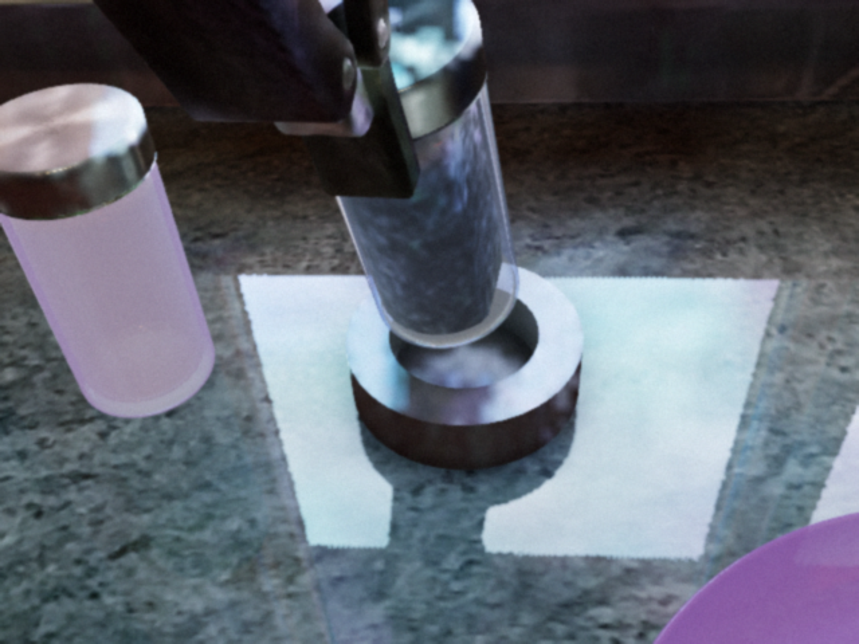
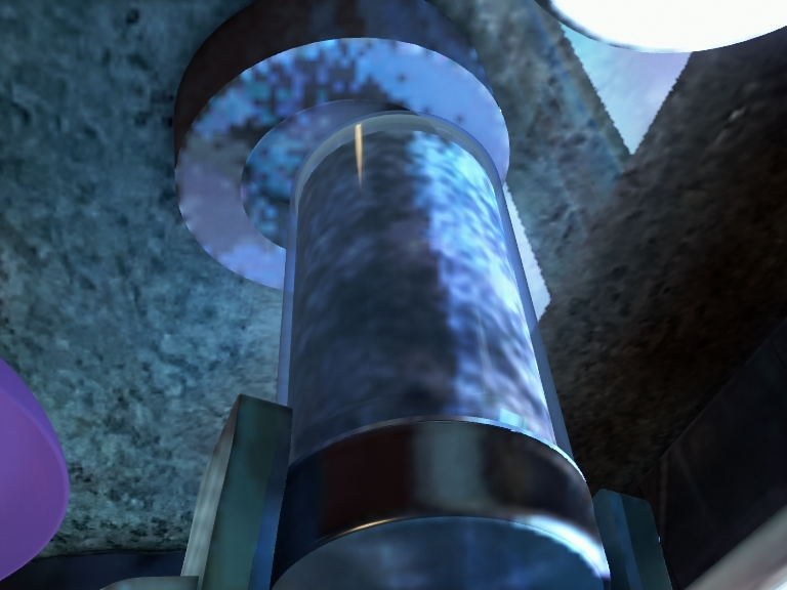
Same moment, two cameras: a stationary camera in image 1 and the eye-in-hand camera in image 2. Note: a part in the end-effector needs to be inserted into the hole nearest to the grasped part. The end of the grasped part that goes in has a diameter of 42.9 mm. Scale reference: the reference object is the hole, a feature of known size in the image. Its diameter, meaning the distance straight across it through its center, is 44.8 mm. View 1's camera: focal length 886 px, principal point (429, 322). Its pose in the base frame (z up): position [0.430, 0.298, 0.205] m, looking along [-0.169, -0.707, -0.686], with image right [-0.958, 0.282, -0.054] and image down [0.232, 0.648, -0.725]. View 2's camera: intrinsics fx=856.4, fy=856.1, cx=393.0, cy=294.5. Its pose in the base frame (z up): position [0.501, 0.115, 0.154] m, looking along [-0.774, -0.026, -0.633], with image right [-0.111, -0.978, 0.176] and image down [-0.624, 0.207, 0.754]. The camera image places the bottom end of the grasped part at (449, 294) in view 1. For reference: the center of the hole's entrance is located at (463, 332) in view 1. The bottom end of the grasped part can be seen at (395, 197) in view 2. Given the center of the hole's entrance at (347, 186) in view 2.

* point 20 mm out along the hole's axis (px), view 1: (461, 281)
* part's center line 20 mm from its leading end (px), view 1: (437, 250)
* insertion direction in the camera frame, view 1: [0.05, 0.73, 0.69]
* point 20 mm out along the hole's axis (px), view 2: (362, 254)
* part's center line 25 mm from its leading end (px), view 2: (402, 275)
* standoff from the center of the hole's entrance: 7.8 mm
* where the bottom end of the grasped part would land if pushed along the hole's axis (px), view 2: (389, 172)
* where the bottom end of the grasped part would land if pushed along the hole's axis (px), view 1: (450, 313)
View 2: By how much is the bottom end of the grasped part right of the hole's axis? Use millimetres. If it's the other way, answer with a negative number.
9.2
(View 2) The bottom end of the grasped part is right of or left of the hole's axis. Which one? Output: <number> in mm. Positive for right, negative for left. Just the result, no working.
9.2
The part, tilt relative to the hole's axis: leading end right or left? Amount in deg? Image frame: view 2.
right, 6°
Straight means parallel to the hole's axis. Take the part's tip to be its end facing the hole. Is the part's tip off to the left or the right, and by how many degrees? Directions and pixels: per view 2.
The right, 6°
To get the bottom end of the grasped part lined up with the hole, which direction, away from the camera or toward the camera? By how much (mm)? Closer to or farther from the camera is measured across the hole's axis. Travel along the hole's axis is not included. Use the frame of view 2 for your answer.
away, 1.0 mm
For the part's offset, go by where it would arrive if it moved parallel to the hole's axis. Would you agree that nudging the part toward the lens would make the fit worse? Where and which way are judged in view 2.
Yes
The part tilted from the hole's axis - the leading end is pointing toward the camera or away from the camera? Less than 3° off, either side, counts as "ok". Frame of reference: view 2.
away
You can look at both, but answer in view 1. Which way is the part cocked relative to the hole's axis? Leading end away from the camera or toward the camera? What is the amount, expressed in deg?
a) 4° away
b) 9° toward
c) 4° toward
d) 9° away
d
